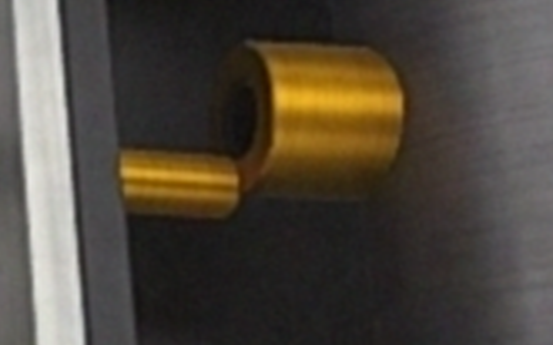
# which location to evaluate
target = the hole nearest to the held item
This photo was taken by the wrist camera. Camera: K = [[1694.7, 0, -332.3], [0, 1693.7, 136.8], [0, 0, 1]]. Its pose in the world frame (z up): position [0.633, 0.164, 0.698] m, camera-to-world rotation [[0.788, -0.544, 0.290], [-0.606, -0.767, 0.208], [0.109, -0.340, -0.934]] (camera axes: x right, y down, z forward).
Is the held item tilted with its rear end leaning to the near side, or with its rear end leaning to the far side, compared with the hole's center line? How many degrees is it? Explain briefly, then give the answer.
Leading end at (228, 187)
10 mm back along its center line: (156, 182)
If it were straight, that would be at (153, 184)
The difference has a component of 2.2 px to the near side
At about 2.91 px/mm, that's 2.2 / 2.91 = 0.8 mm
Its rear end leans asin(0.8 / 10) = 5° that way, so its leading end points to the far side
Answer: Near side, 5°
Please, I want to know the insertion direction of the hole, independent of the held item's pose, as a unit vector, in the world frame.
[0.79, -0.62, 0.01]
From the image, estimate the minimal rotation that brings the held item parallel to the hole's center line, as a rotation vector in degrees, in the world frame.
[-3, -4, 0]
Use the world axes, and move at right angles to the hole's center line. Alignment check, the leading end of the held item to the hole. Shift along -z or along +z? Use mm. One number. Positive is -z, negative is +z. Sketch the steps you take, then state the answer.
Move toward the bottom of the picture ≈ -9.0 mm, along [-0.58, -0.74, -0.35]
Move to the far side ≈ -1.4 mm, along [0.22, 0.27, -0.94]
z: -9.0 × -0.35 + -1.4 × -0.94 = 4.5 mm
Answer: -4.5
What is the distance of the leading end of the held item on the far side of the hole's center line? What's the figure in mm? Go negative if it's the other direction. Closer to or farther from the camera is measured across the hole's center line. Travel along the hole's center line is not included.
+1.4
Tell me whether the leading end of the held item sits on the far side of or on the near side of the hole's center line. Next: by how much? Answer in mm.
Far side, 1.4 mm
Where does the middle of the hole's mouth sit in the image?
(239, 118)
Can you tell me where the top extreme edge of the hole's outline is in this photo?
(241, 82)
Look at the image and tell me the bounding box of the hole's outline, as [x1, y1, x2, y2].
[224, 82, 255, 154]
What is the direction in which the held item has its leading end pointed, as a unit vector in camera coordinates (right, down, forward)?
[0.98, 0.07, 0.17]
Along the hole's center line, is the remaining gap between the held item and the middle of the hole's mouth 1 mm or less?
Yes
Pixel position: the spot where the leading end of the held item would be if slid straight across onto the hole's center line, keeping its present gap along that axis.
(236, 118)
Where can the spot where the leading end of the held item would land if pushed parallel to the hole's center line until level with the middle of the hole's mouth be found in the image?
(231, 187)
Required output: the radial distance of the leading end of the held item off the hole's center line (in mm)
9.1 mm
